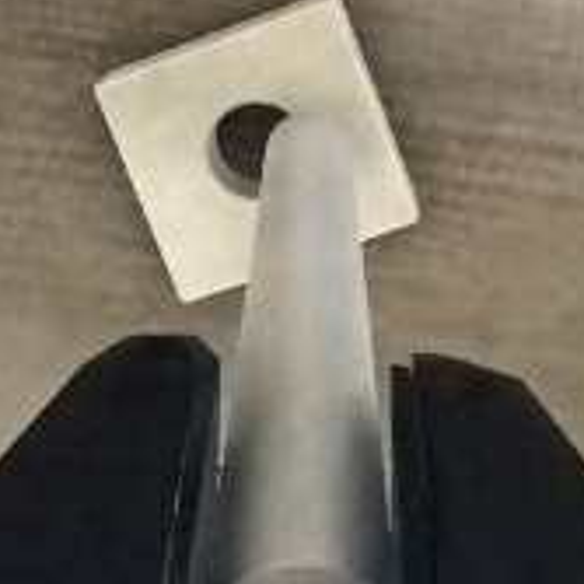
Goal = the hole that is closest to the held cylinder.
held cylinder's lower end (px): (308, 152)
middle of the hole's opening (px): (256, 151)
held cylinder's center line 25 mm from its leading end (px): (309, 201)
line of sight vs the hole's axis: 19.1°
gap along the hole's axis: 2.3 mm
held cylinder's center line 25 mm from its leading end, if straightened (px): (296, 204)
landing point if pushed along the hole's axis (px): (309, 148)
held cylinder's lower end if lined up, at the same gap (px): (255, 155)
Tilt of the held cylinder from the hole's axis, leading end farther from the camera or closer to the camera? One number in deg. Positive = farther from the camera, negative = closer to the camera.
+2.3
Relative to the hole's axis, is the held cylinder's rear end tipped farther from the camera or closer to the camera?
closer
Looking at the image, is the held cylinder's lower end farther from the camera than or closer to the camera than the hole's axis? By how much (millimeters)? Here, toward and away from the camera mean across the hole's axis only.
3.3 mm closer
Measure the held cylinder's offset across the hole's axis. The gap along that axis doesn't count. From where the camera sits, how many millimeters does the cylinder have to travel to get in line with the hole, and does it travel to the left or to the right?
8.8 mm, to the left
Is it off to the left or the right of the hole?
right
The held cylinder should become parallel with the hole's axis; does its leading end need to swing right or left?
right
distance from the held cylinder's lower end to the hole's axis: 9.4 mm
